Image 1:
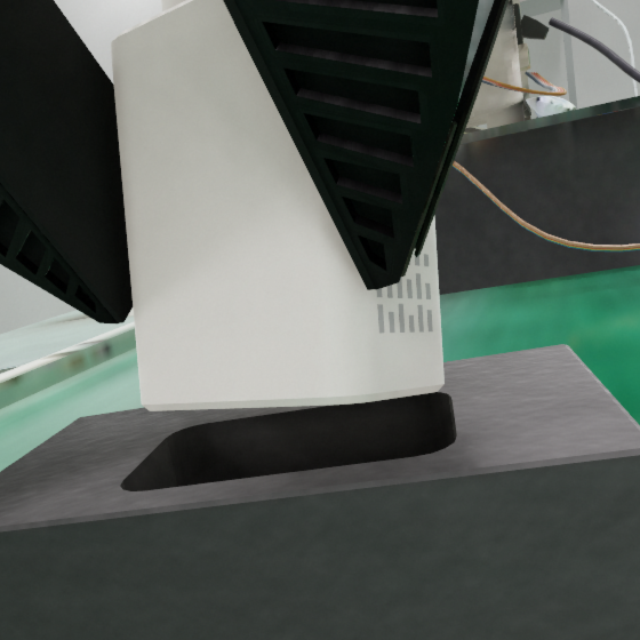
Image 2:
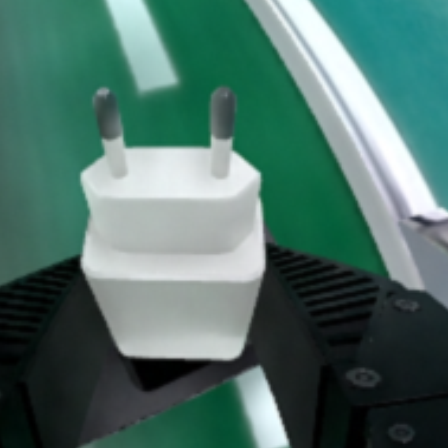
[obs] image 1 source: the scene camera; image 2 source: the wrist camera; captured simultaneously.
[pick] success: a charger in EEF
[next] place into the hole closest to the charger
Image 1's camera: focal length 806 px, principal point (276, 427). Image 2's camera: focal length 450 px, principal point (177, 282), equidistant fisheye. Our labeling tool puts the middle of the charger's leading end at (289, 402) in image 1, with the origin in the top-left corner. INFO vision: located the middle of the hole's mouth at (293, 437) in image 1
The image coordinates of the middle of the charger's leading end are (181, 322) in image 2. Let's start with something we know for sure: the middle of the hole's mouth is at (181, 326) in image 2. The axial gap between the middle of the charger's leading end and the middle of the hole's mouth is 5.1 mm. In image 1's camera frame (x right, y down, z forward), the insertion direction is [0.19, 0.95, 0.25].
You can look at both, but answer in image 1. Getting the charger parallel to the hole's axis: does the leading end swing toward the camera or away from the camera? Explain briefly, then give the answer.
If it were straight, the charger would be seen about 77° from end-on
It's seen about 87° from end-on
Its upper end leans 87 - 77 = 10° away from the camera, so its leading end points toward the camera
So: away

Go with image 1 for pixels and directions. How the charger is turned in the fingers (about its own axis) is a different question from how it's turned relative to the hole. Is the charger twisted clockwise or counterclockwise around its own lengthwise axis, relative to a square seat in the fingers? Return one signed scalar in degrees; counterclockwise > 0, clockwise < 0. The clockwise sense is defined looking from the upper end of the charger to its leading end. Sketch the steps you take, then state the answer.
Across its leading end, its midline runs from (190, 406) to (411, 398)
Square in the fingers, that would run from (183, 407) to (417, 397)
So it's rolled about 5° clockwise
So: -5

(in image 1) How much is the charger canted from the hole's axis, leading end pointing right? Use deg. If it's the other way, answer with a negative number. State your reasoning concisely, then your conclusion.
Leading end at (289, 402)
30 mm back along its center line: (273, 185)
If it were straight, that would be at (246, 183)
The difference has a component of 26.6 px right
At about 7.45 px/mm, that's 26.6 / 7.45 = 3.6 mm
Its upper end leans asin(3.6 / 30) = 7° that way, so its leading end points left
So: -7

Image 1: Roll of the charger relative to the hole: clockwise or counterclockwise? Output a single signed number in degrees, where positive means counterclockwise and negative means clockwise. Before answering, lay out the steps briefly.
Across its leading end, its midline runs from (190, 406) to (411, 398)
Matched to the hole, that would run from (157, 411) to (430, 393)
So it's rolled about 28° clockwise
So: -28
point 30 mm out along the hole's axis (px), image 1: (252, 223)
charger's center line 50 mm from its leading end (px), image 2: (174, 233)
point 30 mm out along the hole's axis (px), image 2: (179, 305)
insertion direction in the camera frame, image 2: [0.02, 0.27, 0.96]
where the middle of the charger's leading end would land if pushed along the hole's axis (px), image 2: (181, 325)
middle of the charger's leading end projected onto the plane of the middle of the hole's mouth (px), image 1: (295, 436)
